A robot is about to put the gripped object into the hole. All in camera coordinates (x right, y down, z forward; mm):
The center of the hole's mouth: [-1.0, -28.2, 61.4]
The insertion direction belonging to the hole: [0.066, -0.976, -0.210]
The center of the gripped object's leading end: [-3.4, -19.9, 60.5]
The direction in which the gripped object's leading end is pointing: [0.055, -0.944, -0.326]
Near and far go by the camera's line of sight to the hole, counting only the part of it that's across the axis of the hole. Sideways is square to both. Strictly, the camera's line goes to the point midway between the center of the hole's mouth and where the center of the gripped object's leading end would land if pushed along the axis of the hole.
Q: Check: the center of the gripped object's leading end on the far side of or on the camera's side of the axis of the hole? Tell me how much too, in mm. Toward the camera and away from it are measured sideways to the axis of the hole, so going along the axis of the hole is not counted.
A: 2.5 mm to the camera's side
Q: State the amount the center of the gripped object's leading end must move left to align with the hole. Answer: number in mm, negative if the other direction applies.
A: -2.1
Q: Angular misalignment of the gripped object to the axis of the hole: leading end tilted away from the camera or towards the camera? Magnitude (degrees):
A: 7° towards
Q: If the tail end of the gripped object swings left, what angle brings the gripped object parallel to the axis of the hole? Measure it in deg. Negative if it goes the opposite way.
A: 1
